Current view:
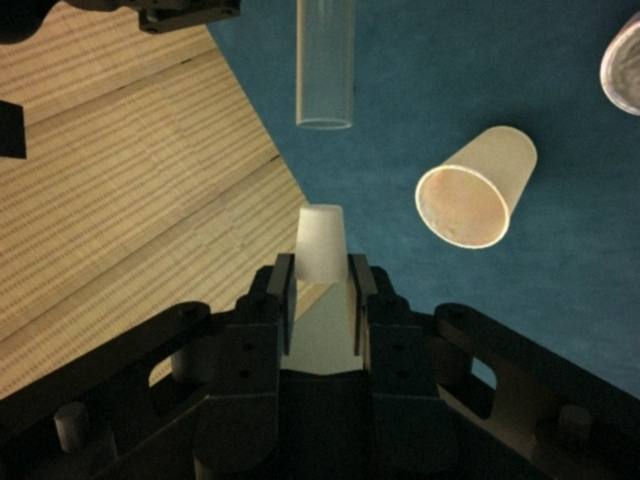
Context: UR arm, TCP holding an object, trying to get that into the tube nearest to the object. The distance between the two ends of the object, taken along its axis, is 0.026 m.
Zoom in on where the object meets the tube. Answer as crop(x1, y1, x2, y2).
crop(200, 90, 480, 370)
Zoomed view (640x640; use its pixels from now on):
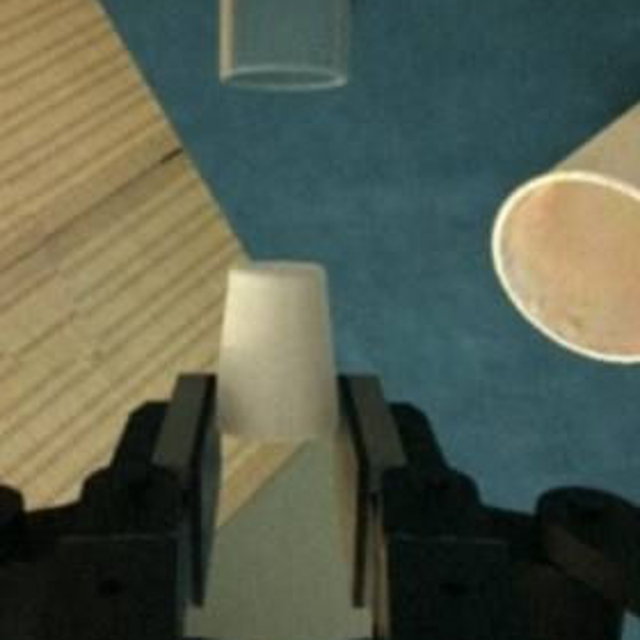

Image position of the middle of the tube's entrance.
(284, 81)

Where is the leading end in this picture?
(277, 266)

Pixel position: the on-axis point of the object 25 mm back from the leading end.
(275, 418)

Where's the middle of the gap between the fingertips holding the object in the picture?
(277, 443)

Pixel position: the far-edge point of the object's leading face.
(278, 260)

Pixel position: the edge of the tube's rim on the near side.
(284, 72)

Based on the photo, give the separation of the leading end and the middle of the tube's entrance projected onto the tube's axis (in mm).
30 mm

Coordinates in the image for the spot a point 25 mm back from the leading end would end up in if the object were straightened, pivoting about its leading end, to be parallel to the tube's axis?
(275, 420)

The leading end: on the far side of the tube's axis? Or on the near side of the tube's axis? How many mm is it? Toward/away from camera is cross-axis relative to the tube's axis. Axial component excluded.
Hard to tell from this view: somewhere between 12 mm to the near side and 2 mm to the near side. A closer look or another angle would help.

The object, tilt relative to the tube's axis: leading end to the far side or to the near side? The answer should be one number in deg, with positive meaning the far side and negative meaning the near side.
-4.4

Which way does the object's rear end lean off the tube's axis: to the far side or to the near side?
Far side
